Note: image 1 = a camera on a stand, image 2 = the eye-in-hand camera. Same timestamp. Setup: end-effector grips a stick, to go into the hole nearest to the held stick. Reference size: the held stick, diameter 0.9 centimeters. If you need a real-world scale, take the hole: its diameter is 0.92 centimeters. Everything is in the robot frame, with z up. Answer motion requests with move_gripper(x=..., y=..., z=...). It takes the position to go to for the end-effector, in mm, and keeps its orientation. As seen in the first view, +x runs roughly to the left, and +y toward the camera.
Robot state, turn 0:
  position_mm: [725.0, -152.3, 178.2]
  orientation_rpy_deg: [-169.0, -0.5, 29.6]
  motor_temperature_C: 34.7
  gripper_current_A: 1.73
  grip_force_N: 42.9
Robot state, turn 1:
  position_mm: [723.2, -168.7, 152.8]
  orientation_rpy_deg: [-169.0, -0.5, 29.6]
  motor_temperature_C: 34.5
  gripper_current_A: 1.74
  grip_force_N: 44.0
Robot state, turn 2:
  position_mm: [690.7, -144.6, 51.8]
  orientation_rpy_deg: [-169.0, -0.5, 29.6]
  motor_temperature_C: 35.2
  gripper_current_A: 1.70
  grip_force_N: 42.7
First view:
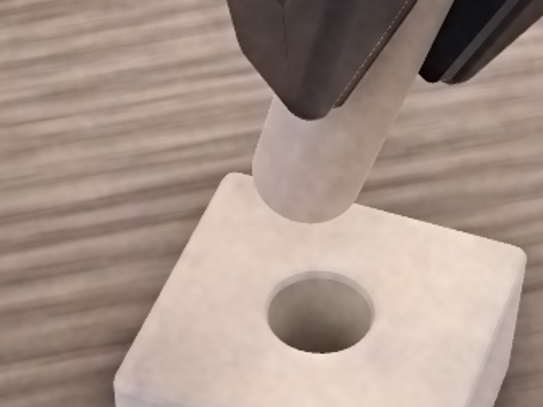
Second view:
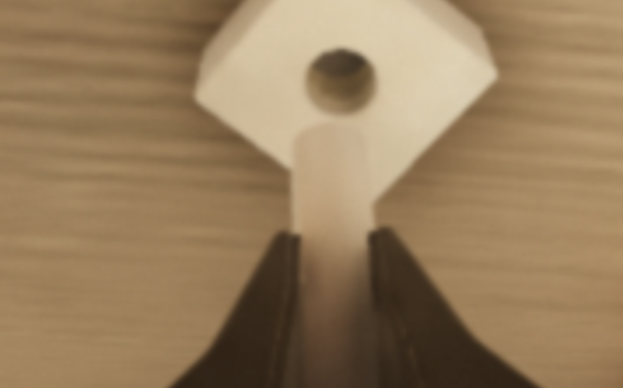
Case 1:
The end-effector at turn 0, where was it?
[725.0, -152.3, 178.2]
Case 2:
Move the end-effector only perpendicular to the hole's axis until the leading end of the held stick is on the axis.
move_gripper(x=689.2, y=-145.7, z=51.8)
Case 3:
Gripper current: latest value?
1.70 A
